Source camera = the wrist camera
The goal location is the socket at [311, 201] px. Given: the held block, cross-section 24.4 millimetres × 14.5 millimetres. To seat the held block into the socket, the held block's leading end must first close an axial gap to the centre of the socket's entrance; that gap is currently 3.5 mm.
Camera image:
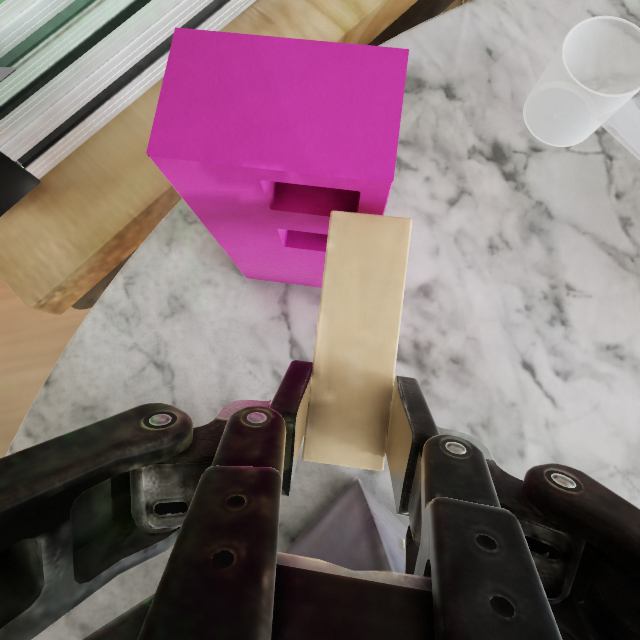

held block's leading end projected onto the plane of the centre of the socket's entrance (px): (371, 209)

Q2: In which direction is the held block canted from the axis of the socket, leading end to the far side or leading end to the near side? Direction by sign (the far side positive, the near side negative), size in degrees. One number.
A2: -9

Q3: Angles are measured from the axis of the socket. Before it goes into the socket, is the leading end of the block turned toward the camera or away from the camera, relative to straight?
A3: toward

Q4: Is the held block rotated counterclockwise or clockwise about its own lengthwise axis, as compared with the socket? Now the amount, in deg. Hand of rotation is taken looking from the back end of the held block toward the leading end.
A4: 0 degrees

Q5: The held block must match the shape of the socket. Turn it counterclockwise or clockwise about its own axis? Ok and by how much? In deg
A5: 0 degrees
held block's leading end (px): (370, 220)

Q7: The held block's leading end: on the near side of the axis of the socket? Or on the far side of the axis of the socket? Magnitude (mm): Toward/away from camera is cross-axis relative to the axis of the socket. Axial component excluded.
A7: 0.1 mm to the far side

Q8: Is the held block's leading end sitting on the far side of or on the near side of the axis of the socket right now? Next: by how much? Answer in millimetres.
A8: 0.1 mm to the far side
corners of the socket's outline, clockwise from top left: (259, 179), (360, 191), (356, 219), (270, 209)
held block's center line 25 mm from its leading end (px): (360, 299)

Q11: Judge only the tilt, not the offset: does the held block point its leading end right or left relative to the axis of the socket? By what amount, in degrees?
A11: 1 degree left
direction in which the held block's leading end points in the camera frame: [0.12, -0.99, 0.01]
